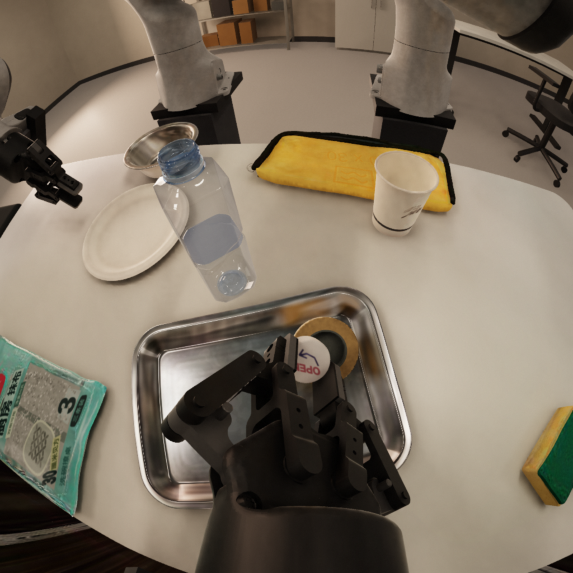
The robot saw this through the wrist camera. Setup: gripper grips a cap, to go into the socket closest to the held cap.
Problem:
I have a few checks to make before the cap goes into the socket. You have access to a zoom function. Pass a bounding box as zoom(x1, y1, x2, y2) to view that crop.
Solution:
zoom(240, 270, 390, 420)
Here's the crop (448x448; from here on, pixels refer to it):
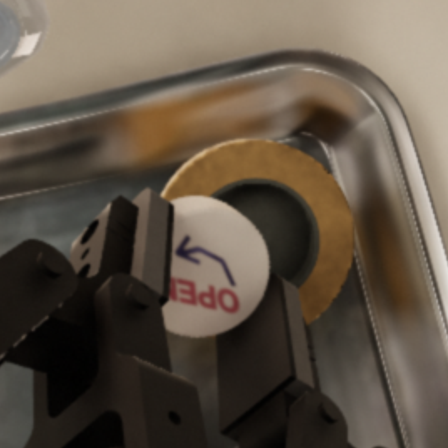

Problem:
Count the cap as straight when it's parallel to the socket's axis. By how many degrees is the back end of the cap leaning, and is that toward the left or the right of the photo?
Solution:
13°, toward the right.

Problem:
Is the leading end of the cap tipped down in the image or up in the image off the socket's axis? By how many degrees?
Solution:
up, 6 deg

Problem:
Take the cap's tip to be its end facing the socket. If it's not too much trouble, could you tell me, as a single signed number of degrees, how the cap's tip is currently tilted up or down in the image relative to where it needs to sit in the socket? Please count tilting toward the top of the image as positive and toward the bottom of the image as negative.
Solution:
+6°

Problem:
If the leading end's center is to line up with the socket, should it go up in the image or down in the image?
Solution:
down

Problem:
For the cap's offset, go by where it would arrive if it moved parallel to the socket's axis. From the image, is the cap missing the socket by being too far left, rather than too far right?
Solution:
Yes

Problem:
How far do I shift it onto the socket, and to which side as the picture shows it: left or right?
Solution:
18.9 mm to the right

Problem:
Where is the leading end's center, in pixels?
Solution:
x=190, y=260

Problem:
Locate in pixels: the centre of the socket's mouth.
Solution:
x=254, y=243

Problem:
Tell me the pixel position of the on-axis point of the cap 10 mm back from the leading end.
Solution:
x=202, y=272

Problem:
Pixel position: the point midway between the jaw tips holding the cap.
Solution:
x=195, y=279

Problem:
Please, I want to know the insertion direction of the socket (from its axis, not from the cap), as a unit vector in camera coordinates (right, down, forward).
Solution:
[0.02, 0.06, 1.00]

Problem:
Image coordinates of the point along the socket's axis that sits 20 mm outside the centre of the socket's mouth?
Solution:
x=262, y=255

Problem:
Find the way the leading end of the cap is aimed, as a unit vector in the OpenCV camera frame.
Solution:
[-0.21, -0.05, 0.98]

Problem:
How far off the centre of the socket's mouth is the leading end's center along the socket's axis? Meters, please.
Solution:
Hard to tell when looking along the axis: probably 0.0220 to 0.0480 m. A side view would settle it.

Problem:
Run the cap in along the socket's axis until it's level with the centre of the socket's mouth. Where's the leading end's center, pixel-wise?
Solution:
x=186, y=238

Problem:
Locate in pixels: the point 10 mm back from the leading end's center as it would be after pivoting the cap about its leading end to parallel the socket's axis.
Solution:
x=192, y=268
